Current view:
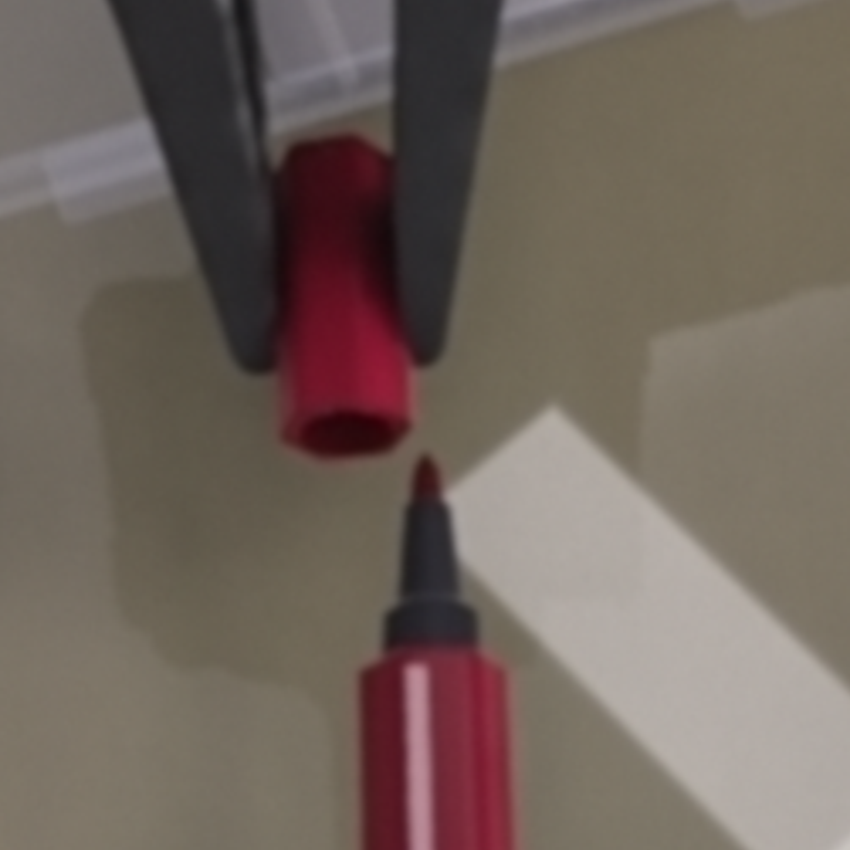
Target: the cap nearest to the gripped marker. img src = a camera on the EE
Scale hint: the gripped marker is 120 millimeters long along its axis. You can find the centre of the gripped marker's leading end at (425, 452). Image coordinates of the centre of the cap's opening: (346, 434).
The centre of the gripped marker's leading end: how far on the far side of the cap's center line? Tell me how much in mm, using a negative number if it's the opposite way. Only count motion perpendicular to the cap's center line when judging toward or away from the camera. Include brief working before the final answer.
Leading end at (425, 452), cap at (346, 434)
Gap along the axis ≈ 7.6 mm
Pushed straight in, it lands at (420, 363)
Its miss has a component of 67.1 px toward the camera
Scale that way ≈ 6.01 px/mm
Offset = 67.1 / 6.01 = 11.2 mm
Answer: -11.2

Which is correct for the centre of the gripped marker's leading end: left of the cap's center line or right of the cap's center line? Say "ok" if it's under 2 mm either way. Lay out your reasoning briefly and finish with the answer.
Leading end at (425, 452), cap at (346, 434)
Gap along the axis ≈ 7.6 mm
Pushed straight in, it lands at (420, 363)
Its miss has a component of 77.5 px right
Scale that way ≈ 12.29 px/mm
Offset = 77.5 / 12.29 = 6.3 mm
Answer: right
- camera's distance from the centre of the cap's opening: 13.6 cm
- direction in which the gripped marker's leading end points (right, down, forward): [-0.03, -0.96, 0.27]
